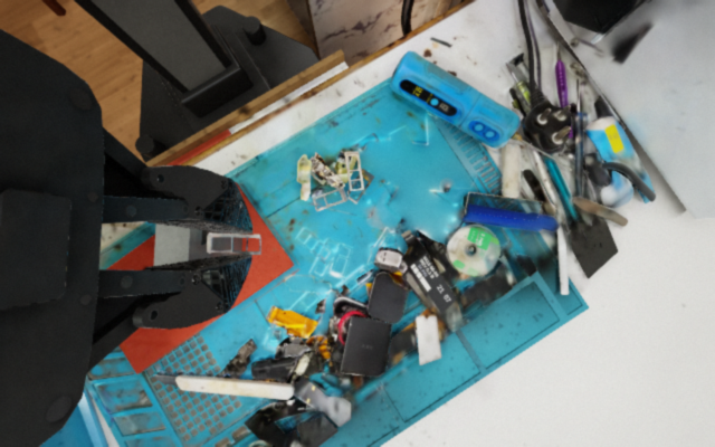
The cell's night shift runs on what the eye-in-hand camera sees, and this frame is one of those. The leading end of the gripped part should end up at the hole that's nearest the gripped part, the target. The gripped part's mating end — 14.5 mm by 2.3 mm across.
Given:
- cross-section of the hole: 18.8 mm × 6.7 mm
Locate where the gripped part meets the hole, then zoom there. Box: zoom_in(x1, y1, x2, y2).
zoom_in(160, 180, 290, 310)
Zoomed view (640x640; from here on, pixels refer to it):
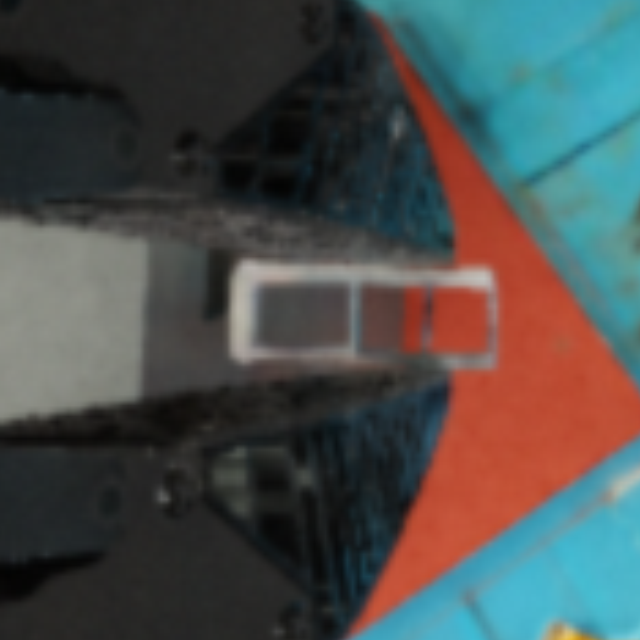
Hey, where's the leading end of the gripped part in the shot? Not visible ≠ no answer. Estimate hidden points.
x=233, y=310
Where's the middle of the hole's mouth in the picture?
x=219, y=257
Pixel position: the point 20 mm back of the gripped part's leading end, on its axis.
x=378, y=315
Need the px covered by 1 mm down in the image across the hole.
6.8
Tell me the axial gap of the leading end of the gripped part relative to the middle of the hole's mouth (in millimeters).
8 mm
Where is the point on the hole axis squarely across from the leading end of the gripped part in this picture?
x=270, y=259
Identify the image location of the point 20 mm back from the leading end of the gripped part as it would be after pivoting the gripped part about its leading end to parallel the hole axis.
x=374, y=315
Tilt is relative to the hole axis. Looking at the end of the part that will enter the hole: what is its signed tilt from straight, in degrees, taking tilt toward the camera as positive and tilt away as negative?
4°
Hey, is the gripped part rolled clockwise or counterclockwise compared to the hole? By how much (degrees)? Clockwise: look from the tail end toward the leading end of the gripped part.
counterclockwise, 2 deg
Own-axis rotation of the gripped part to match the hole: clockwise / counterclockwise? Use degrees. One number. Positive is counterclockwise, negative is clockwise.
-2
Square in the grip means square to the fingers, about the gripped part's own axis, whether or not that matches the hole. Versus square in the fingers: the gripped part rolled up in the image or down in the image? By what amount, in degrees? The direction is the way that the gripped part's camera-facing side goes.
down, 4 deg
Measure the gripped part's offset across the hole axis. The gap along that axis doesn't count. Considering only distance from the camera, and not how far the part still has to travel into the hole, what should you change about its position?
Move it farther from the camera
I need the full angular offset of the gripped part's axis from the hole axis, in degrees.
4 deg
